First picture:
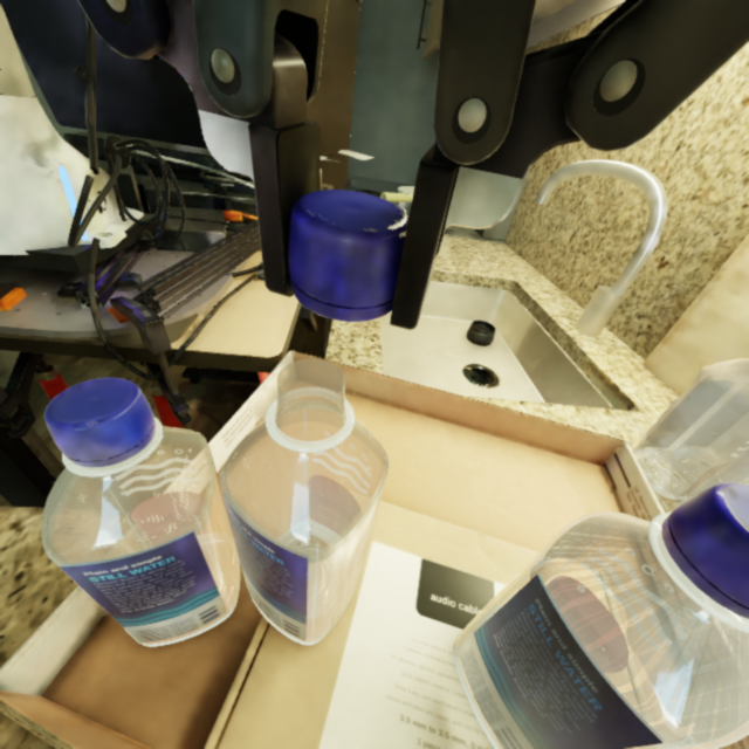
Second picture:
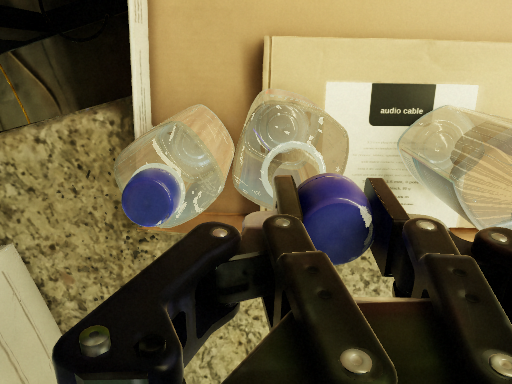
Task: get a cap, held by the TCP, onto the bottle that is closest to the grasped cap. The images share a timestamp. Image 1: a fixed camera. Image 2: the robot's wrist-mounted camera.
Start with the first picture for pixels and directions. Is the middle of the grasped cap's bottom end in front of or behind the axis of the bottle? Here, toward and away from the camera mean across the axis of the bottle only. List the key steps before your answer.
The first picture: leading end at (346, 290), bottle at (312, 378)
The second picture: leading end at (325, 206), bottle at (295, 183)
Let g be the gap along the axis, d the offset away from the first picture's camera, and s the offset to the right in the first picture
s ≈ 9.0 mm
In the first picture it looks 24.5 mm out along the axis: 0.78 g + 0.63 d - 0.03 s = 24.5
In the second picture it looks 11.7 mm out along the axis: 0.28 g - 0.96 d - 0.05 s = 11.7
Solving: g = 34.0 mm, d = -2.7 mm
=> In front
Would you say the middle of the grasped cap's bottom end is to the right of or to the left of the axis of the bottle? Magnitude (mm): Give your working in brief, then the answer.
Leading end at (346, 290), bottle at (312, 378)
Gap along the axis ≈ 34.0 mm
Pushed straight on, it lands at (338, 384)
Its miss has a component of 26.4 px to the right
Scale that way ≈ 2.94 px/mm
Offset = 26.4 / 2.94 = 9.0 mm
=> Right, 9.0 mm
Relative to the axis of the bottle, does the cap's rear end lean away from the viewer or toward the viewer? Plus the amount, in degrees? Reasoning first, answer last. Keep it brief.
Leading end at (346, 290)
20 mm back along its center line: (353, 216)
If it were straight, that would be at (353, 212)
The difference has a component of 2.9 px toward the viewer
At about 0.96 px/mm, that's 2.9 / 0.96 = 3.0 mm
Its rear end leans asin(3.0 / 20) = 9° that way, so its leading end points away from the viewer
=> Toward, 9°
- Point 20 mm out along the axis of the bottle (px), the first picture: (313, 327)
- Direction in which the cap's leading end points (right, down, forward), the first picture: [-0.15, 0.68, 0.71]
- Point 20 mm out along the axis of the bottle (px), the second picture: (299, 196)
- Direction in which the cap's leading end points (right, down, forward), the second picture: [-0.03, -0.42, 0.91]
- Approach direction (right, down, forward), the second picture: [0.02, -0.29, 0.96]
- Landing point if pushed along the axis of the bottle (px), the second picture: (315, 183)
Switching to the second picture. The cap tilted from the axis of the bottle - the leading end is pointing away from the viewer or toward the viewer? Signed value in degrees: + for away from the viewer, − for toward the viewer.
-9
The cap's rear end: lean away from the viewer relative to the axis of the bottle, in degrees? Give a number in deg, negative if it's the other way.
9
